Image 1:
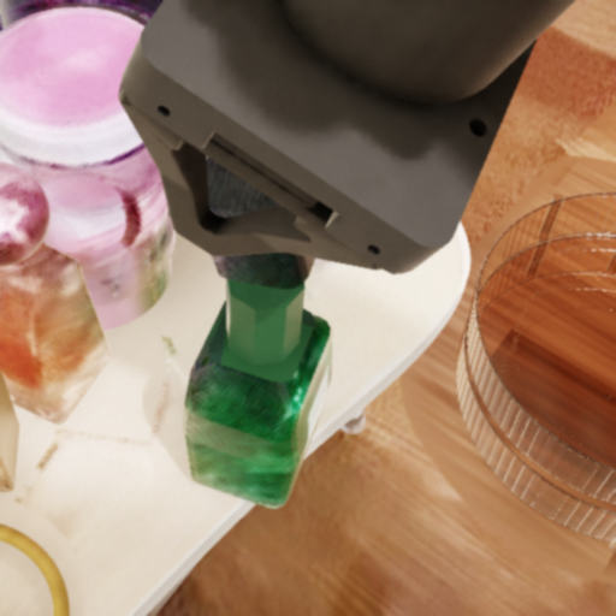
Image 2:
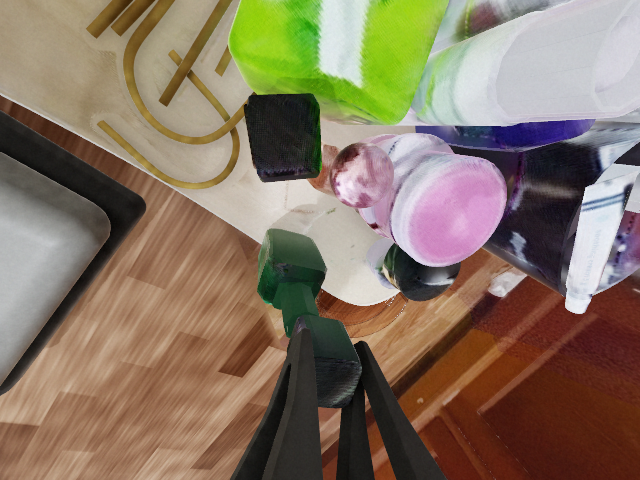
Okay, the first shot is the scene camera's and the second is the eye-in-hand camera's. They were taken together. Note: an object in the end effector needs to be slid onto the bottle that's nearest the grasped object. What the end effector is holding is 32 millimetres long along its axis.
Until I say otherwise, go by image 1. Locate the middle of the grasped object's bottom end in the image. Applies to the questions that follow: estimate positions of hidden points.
(272, 242)

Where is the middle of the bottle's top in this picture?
(265, 278)

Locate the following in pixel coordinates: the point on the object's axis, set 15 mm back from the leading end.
(262, 210)

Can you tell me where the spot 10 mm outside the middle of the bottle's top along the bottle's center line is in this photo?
(266, 257)

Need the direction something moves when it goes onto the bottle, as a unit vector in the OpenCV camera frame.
[-0.07, 0.59, 0.81]

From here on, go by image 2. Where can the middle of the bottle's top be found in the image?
(303, 326)

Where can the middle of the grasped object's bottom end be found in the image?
(316, 339)

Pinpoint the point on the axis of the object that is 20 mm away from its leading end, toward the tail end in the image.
(323, 364)

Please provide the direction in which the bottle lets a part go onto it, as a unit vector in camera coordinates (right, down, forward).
[-0.23, -0.43, 0.87]

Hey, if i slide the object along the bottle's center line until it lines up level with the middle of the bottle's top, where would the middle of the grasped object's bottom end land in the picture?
(312, 327)

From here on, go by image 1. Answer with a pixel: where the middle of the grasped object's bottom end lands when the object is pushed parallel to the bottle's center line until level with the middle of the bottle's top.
(270, 262)

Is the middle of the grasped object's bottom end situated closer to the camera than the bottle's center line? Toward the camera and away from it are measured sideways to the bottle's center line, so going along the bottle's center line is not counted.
no

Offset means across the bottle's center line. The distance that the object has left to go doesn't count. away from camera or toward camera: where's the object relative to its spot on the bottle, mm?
away from camera, 6.0 mm

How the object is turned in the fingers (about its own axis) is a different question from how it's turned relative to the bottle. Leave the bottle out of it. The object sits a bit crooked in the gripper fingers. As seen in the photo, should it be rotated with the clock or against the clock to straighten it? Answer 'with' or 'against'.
with

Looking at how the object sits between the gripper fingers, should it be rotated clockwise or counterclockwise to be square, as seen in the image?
Clockwise

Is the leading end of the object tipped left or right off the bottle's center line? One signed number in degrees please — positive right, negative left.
13

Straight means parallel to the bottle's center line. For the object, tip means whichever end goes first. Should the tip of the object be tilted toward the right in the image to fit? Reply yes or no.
no

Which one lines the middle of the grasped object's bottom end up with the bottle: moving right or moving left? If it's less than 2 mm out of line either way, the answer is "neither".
neither

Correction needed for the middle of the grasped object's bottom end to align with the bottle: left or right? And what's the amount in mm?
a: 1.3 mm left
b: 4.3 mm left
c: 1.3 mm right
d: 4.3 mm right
a

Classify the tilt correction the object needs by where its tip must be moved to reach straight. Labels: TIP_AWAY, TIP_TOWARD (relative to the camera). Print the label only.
TIP_TOWARD
